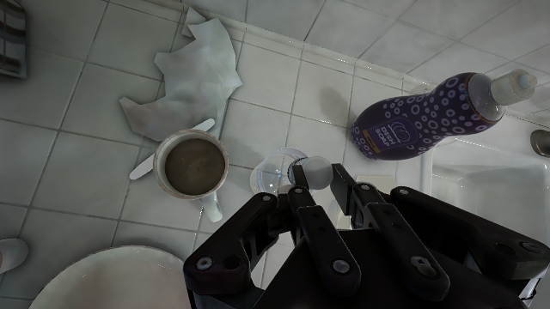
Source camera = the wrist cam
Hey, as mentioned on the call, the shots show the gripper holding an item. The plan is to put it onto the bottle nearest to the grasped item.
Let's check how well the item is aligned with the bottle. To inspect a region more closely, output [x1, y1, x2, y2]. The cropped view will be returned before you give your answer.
[250, 140, 350, 240]
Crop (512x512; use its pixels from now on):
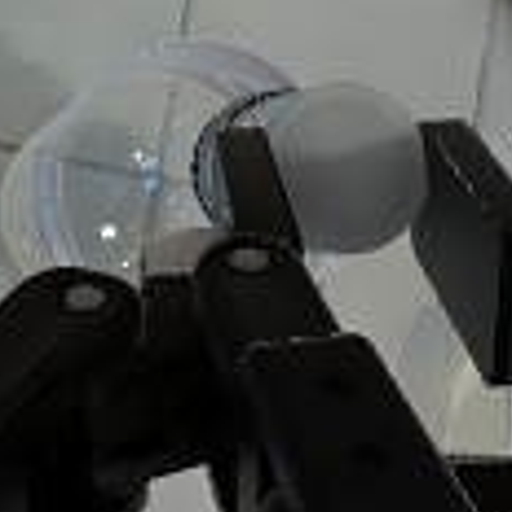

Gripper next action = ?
Tilt the item's back end 10° away from the camera, pivoting on its leading end. Shift the item 2.1 mm up in the image. Then slide it straight on.

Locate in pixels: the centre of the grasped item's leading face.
(326, 171)

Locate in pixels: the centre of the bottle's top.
(297, 164)

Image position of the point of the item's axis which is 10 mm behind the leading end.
(340, 168)

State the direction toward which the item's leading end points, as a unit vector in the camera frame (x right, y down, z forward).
[-0.03, 0.13, 0.99]

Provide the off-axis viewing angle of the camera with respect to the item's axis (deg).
12°

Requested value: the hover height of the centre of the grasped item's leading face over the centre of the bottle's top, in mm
11.6 mm

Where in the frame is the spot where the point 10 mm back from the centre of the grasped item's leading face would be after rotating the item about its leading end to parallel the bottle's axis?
(352, 166)

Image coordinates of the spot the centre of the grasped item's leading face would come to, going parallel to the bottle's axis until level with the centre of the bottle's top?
(300, 176)
